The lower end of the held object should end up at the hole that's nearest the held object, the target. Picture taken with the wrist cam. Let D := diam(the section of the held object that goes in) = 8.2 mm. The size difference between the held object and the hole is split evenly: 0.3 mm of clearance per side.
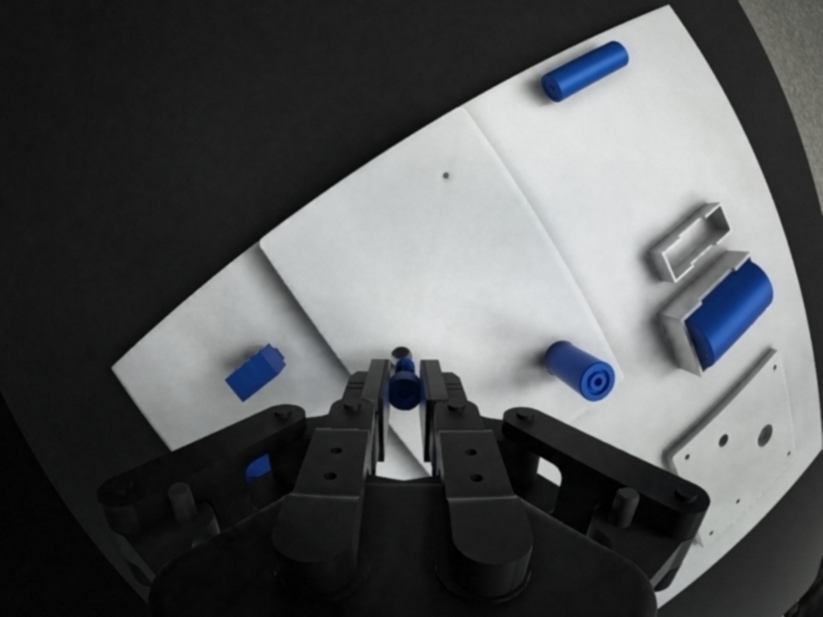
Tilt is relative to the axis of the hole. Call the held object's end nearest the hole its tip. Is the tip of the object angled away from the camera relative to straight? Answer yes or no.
no
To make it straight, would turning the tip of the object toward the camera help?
No
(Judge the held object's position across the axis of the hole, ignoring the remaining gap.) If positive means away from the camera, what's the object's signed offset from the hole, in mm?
+3.8 mm
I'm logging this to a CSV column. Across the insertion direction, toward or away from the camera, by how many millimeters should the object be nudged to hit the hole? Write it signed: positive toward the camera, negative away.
3.8
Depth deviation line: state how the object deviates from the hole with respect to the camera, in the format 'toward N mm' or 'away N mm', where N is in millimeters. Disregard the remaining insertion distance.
away 3.8 mm
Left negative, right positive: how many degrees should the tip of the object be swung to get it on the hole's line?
-4°
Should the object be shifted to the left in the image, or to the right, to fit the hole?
It should be shifted to the left.
